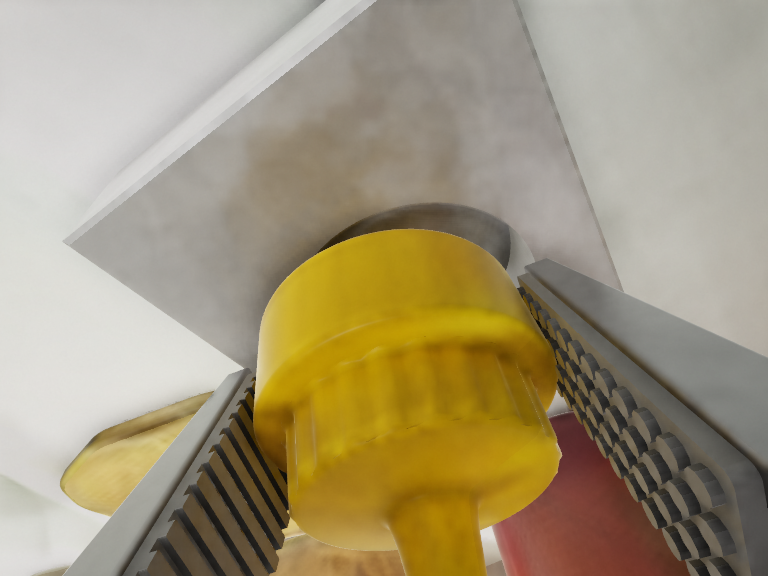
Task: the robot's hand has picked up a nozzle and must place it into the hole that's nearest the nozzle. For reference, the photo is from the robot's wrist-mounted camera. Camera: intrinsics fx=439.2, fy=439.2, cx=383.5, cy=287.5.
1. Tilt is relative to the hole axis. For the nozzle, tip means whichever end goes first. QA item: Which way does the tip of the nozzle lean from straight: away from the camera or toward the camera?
The tip leans 3° toward the camera.
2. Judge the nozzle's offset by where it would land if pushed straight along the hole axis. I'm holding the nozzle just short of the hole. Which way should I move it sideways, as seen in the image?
Right.
